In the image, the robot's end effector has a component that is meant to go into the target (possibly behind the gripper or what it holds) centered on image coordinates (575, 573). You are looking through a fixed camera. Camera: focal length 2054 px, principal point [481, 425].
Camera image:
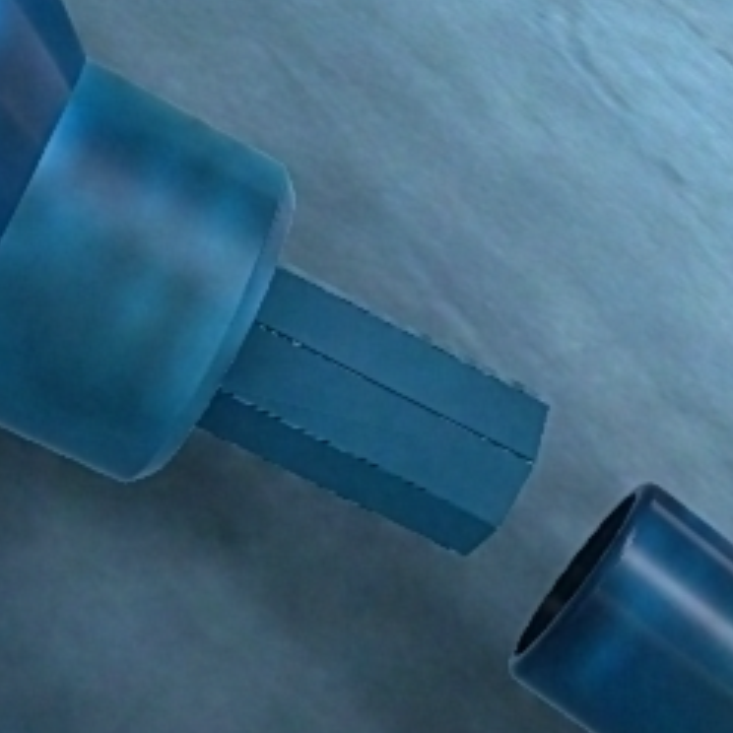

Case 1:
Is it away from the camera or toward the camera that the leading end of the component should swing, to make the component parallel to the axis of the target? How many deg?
Toward, 14°
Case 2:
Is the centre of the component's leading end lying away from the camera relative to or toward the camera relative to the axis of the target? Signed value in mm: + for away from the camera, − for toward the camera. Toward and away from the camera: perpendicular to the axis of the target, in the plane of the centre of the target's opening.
-1.4
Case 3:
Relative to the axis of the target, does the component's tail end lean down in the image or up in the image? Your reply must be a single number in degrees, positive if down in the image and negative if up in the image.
+10
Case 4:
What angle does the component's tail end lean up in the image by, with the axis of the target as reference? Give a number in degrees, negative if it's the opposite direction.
-10
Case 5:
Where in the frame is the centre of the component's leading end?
[499, 472]
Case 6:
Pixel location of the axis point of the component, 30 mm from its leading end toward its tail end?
[132, 288]
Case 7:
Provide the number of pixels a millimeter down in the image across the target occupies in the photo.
13.4
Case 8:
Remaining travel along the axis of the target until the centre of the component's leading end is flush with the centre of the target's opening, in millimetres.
9.1 mm
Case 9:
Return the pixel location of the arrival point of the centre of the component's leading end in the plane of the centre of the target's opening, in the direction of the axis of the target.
[598, 546]
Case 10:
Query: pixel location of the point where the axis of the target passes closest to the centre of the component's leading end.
[477, 501]
